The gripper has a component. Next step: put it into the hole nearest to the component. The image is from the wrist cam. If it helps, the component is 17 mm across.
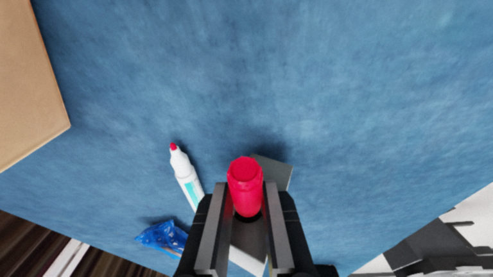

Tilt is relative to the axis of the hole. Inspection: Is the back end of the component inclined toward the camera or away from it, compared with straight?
The back end is inclined 9.7° toward the camera.
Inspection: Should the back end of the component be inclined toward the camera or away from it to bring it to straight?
The back end should be inclined 9.7° away from the camera.
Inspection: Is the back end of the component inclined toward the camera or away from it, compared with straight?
The back end is inclined 9.7° toward the camera.
